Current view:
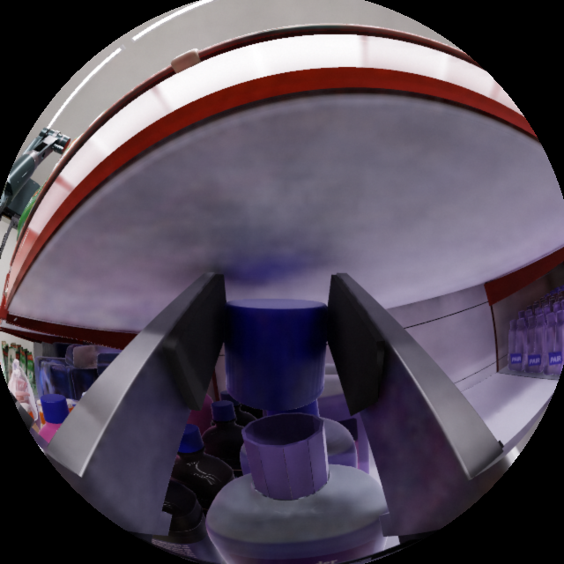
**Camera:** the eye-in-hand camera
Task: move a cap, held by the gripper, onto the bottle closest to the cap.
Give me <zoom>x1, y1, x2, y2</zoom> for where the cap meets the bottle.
<zoom>120, 240, 390, 510</zoom>
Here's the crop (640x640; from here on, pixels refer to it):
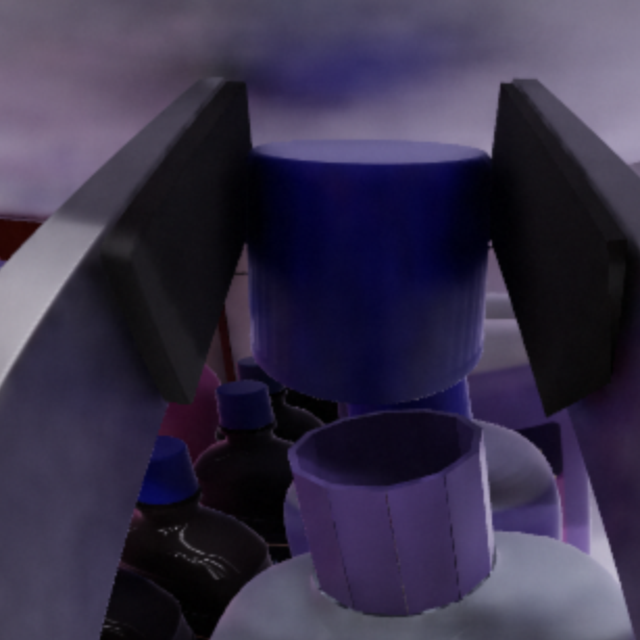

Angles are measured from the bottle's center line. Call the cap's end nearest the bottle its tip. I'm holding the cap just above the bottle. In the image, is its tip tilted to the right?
No

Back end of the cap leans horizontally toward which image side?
Right

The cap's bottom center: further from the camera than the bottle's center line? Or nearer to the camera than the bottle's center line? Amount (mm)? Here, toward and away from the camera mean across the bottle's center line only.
further, 3.2 mm

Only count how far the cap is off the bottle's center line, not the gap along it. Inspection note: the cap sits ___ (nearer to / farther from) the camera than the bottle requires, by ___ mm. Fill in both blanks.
Farther from, 3.2 mm

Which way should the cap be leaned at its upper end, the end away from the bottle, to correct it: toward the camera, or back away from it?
Back away from it

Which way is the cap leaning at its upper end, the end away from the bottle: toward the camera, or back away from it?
Toward the camera

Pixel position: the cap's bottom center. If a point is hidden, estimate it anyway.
(366,339)

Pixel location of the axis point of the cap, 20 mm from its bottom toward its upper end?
(367,229)

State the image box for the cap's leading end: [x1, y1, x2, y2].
[250, 295, 482, 405]

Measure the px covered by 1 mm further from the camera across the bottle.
2.3

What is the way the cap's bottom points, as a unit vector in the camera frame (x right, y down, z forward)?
[-0.02, 1.00, 0.00]

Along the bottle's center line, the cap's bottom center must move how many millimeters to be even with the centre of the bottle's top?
19.0 mm

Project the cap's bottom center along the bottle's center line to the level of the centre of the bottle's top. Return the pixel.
(381,437)
